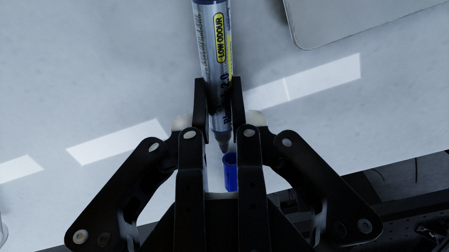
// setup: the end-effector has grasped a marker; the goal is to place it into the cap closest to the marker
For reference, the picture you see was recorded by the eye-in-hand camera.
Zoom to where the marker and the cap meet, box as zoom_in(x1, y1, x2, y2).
zoom_in(180, 90, 280, 190)
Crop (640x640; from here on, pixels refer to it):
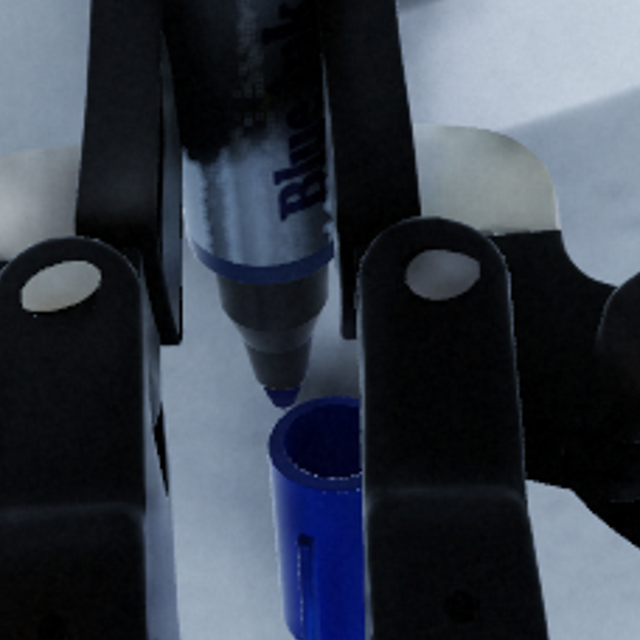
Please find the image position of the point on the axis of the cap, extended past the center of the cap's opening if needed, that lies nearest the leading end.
[334, 387]
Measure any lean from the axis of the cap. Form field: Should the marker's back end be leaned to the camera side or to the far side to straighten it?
The back end should be leaned 8° to the far side.
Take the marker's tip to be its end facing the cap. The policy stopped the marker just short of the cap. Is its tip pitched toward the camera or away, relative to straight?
Its tip is pitched away from the camera.
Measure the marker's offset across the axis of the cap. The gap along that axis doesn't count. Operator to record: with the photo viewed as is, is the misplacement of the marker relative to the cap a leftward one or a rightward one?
Leftward
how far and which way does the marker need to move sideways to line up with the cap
6.4 mm right
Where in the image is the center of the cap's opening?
[335, 440]
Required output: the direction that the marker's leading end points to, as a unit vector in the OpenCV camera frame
[0.06, 0.72, 0.69]
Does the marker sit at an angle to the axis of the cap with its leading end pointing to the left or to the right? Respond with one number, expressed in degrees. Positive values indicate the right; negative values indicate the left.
1
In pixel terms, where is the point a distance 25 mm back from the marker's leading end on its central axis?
[271, 265]
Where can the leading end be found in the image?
[284, 406]
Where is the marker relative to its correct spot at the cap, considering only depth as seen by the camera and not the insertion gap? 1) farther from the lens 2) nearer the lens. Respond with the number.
2
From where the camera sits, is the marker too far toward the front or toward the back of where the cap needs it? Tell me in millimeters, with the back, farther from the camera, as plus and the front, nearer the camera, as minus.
-3.0 mm
